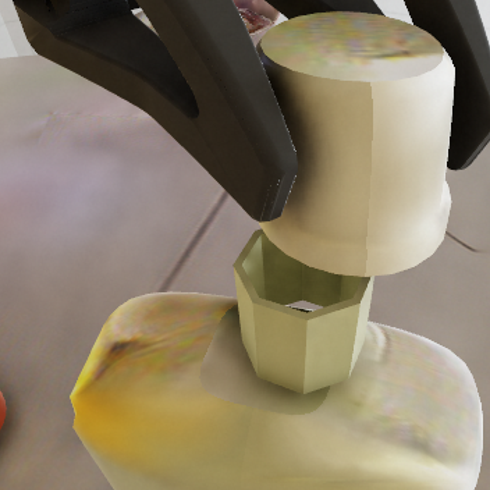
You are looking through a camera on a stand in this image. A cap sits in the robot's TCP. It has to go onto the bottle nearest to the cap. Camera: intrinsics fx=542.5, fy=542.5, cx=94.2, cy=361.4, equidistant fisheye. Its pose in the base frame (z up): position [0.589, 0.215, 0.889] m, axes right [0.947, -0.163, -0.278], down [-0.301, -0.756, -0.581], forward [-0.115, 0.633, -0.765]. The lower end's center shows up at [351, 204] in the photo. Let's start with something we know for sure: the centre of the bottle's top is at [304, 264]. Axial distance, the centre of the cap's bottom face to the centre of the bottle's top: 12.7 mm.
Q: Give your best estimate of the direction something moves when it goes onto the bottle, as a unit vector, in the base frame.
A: [0.00, 0.00, -1.00]

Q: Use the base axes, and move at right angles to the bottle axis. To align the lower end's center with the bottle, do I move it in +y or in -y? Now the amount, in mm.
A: 3.0 mm +y

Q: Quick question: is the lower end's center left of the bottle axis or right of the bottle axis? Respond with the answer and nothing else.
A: Right

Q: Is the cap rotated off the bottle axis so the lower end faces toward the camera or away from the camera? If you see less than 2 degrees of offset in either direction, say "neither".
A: neither

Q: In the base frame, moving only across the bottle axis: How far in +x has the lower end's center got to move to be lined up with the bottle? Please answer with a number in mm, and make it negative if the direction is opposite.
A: -6.8

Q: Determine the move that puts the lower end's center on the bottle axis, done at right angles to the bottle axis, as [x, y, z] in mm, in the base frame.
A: [-6.8, 3.0, 0.0]

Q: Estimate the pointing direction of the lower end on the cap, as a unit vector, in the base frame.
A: [0.01, 0.01, -1.00]

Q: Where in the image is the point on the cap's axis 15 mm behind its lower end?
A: [353, 119]

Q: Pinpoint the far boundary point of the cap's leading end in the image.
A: [349, 150]

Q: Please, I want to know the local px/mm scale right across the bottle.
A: 5.8

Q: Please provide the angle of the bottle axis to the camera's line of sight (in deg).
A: 45.6

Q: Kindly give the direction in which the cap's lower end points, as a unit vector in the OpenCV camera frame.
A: [0.29, 0.57, 0.77]

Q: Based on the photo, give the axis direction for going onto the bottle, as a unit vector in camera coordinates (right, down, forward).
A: [0.28, 0.58, 0.77]

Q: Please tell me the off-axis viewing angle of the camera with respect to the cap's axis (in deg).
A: 51.1

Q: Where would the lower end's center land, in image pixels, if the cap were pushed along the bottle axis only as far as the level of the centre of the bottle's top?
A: [347, 264]

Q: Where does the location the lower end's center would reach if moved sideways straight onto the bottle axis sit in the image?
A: [303, 204]
